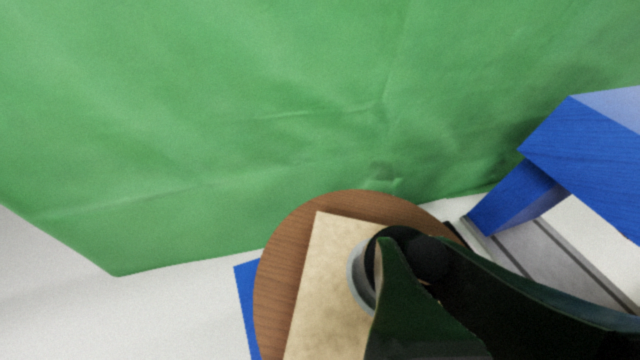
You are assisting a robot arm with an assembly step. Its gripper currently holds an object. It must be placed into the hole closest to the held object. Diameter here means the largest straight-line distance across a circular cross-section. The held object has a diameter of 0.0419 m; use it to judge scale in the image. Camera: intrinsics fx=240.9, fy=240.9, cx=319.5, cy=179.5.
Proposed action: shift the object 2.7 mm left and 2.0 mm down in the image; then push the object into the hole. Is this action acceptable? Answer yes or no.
No. Tilt the object's back end 5° right and 15° up in the image, pivoting on its bottom. Then make that move, and slide it straight in.
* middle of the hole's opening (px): (388, 275)
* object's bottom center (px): (395, 268)
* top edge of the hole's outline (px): (381, 241)
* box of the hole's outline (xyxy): [351, 241, 425, 317]
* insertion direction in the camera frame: [-0.11, 0.65, 0.75]
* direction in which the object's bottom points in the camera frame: [-0.02, 0.44, 0.90]
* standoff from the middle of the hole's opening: 6.6 mm
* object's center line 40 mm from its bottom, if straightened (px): (427, 234)
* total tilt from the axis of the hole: 16°
